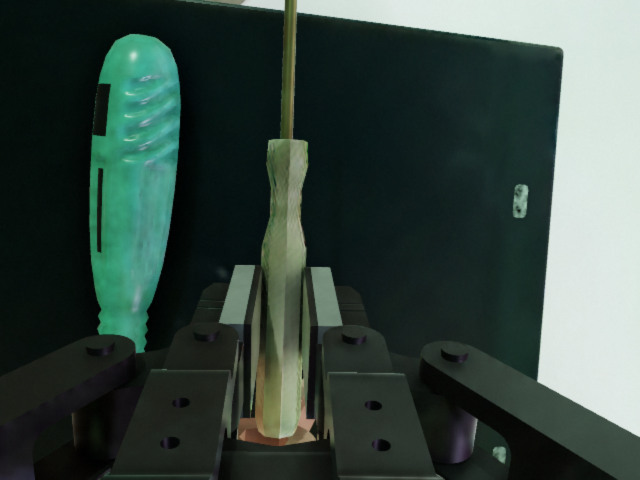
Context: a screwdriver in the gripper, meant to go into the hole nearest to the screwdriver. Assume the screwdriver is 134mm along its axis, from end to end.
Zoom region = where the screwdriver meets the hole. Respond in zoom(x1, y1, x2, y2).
zoom(180, 260, 400, 480)
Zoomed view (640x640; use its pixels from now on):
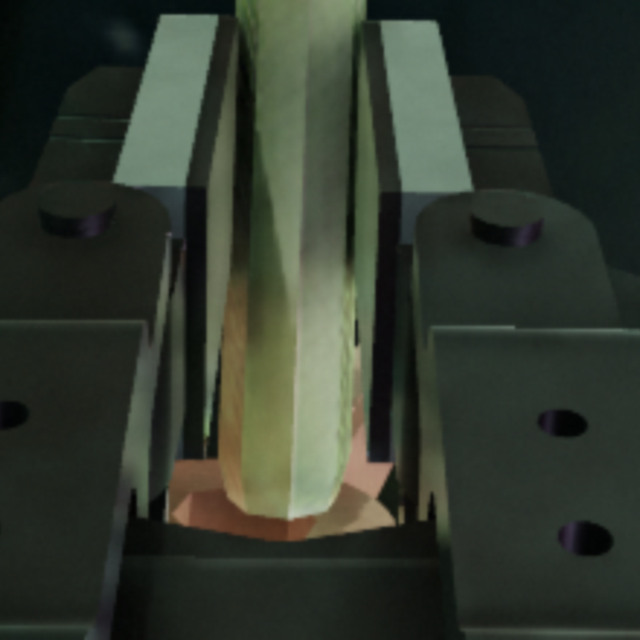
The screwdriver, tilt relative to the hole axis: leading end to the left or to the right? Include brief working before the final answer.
Leading end at (283, 496)
30 mm back along its center line: (292, 167)
If it were straight, that would be at (318, 171)
The difference has a component of 26.1 px to the left
At about 11.23 px/mm, that's 26.1 / 11.23 = 2.3 mm
Its back end leans asin(2.3 / 30) = 4° that way, so its leading end points to the right
Final answer: Right
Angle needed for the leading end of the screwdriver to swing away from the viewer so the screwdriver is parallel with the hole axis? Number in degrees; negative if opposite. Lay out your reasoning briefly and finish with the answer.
If it were straight, the screwdriver would be seen about 68° from end-on
It's seen about 69° from end-on
Its back end leans 69 - 68 = 1° away from the viewer, so its leading end points toward the viewer
Final answer: +1
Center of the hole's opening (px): (244, 517)
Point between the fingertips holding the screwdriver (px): (296, 151)
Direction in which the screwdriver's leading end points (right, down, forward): [-0.03, 1.00, 0.06]
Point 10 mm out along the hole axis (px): (256, 410)
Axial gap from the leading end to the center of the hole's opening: 2.1 mm
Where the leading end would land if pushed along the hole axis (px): (280, 519)
